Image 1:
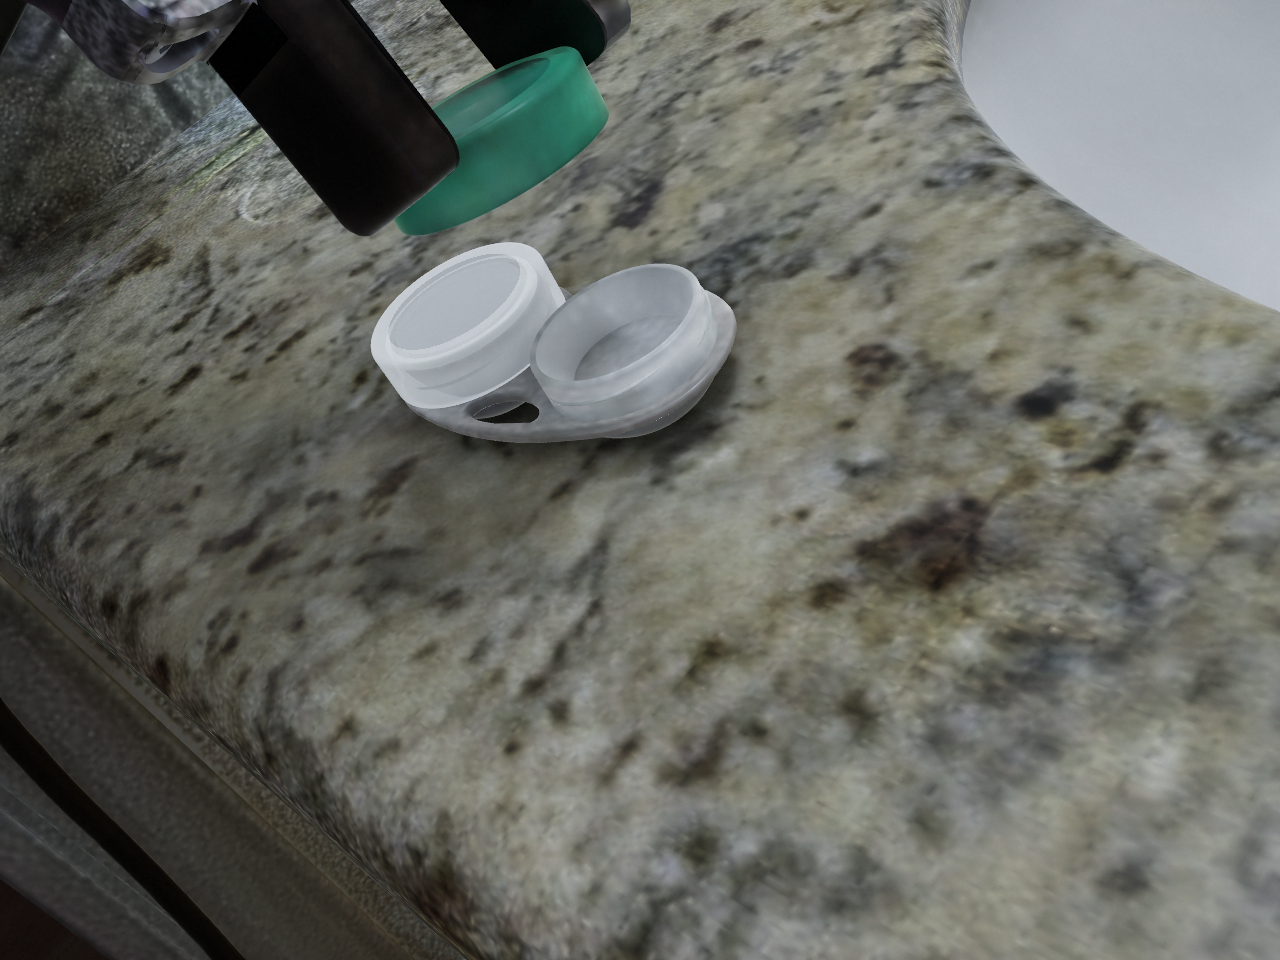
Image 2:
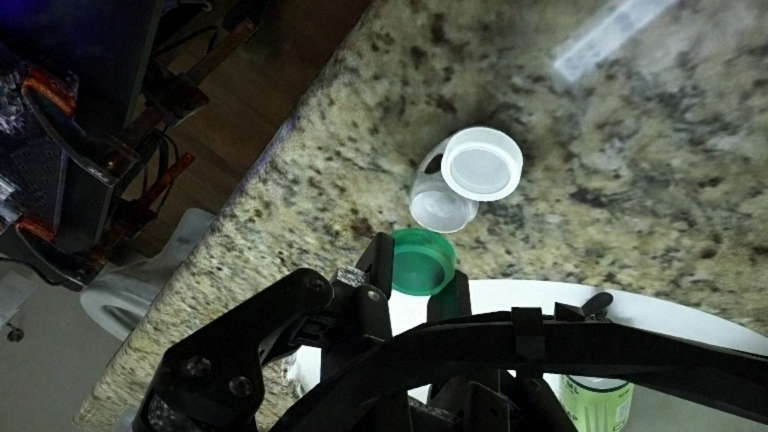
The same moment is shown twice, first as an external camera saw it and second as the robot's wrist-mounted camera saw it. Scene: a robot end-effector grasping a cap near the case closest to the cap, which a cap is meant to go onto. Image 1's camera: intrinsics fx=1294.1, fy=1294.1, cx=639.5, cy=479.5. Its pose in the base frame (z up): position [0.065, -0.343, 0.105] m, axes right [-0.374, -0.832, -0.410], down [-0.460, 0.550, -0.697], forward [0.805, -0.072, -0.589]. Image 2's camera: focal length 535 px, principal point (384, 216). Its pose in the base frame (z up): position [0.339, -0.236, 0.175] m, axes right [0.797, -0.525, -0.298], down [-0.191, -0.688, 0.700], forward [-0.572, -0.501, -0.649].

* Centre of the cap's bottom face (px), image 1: (504, 170)
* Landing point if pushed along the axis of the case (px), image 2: (434, 207)
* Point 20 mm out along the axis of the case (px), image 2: (427, 245)
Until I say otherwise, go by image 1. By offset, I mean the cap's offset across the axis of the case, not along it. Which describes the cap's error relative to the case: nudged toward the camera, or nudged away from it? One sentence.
It's nudged toward the camera.
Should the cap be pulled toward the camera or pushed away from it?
pushed
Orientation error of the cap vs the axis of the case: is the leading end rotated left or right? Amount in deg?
0 degrees
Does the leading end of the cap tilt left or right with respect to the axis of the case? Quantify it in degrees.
0 degrees
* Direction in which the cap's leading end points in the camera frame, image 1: [0.45, 0.76, 0.46]
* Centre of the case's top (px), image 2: (438, 212)
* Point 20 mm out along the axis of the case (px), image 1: (548, 205)
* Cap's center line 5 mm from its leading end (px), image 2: (416, 264)
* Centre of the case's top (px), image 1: (612, 321)
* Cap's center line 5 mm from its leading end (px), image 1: (484, 135)
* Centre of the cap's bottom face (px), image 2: (417, 255)
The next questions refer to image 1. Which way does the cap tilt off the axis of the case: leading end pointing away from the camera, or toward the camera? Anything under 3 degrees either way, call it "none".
Toward
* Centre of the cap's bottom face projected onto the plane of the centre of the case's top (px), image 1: (596, 334)
